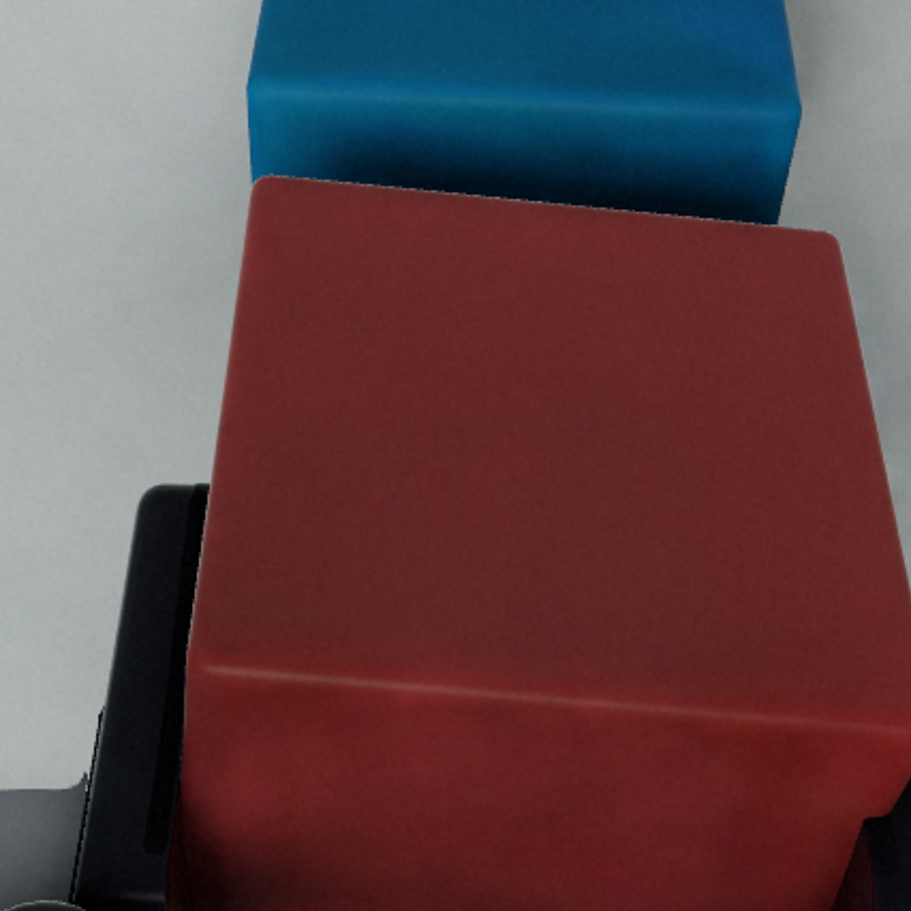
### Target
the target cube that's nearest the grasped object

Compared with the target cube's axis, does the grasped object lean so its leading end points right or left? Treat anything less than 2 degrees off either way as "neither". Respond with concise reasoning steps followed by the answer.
Leading end at [506, 395]
30 mm back along its center line: [509, 665]
If it were straight, that would be at [502, 666]
The difference has a component of 7.6 px right
At about 12.33 px/mm, that's 7.6 / 12.33 = 0.6 mm
Its back end leans asin(0.6 / 30) = 1° that way, so its leading end points left
Final answer: neither
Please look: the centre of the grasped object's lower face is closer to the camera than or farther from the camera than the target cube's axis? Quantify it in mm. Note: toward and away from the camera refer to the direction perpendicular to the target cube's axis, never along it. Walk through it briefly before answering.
Leading end at [506, 395], target cube at [507, 298]
Gap along the axis ≈ 13.5 mm
Pushed straight on, it lands at [508, 293]
Its miss has a component of 4.3 px closer to the camera
Scale that way ≈ 7.31 px/mm
Offset = 4.3 / 7.31 = 0.6 mm
Final answer: 0.6 mm closer
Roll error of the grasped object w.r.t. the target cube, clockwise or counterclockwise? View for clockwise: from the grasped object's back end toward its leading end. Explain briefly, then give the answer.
Across its leading end, its midline runs from [240, 369] to [768, 420]
Matched to the target cube, that would run from [240, 385] to [773, 404]
So it's rolled about 5° clockwise
Final answer: Clockwise
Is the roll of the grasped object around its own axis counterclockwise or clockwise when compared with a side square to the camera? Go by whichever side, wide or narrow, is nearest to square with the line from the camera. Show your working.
Across its leading end, its midline runs from [240, 369] to [768, 420]
Square to the camera, that would run from [242, 397] to [776, 392]
So it's rolled about 9° clockwise
Final answer: Clockwise
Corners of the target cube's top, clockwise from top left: [242, 84], [808, 109], [726, 474], [263, 450]
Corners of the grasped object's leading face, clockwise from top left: [253, 164], [842, 224], [708, 579], [230, 535]
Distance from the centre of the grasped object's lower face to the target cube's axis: 0.6 mm
